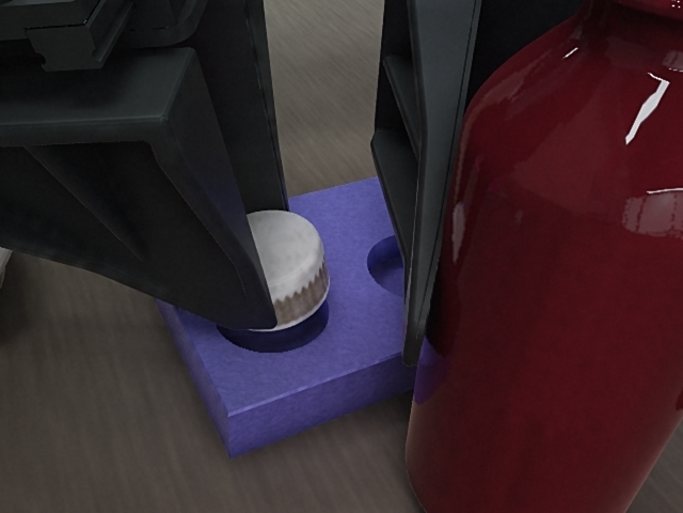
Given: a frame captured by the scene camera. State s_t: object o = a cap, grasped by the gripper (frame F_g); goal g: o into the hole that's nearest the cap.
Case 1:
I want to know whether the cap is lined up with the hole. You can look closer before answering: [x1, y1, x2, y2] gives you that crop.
[180, 220, 420, 460]
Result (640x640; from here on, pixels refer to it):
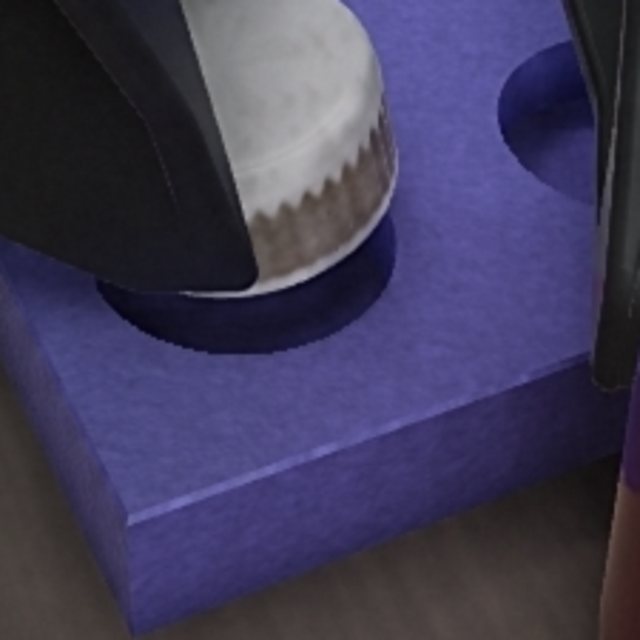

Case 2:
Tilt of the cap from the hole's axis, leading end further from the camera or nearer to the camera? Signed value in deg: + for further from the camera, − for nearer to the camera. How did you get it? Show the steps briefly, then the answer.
Leading end at (246, 180)
10 mm back along its center line: (228, 108)
If it were straight, that would be at (246, 101)
The difference has a component of 5.7 px nearer to the camera
At about 6.65 px/mm, that's 5.7 / 6.65 = 0.9 mm
Its tail end leans asin(0.9 / 10) = 5° that way, so its leading end points further from the camera
So: 5

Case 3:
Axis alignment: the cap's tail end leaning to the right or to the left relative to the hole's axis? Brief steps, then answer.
Leading end at (246, 180)
10 mm back along its center line: (228, 108)
If it were straight, that would be at (246, 101)
The difference has a component of 18.3 px to the left
At about 10.51 px/mm, that's 18.3 / 10.51 = 1.7 mm
Its tail end leans asin(1.7 / 10) = 10° that way, so its leading end points to the right
So: left

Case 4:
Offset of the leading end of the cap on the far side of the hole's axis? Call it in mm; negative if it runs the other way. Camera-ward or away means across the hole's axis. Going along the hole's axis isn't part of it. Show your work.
Leading end at (246, 180), hole at (242, 241)
Gap along the axis ≈ 5.9 mm
Pushed straight in, it lands at (246, 224)
Its miss has a component of 17.0 px further from the camera
Scale that way ≈ 6.84 px/mm
Offset = 17.0 / 6.84 = 2.5 mm
So: 2.5
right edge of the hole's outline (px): (396, 240)
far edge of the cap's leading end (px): (244, 74)
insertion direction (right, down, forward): [-0.06, 0.78, 0.63]
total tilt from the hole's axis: 11°
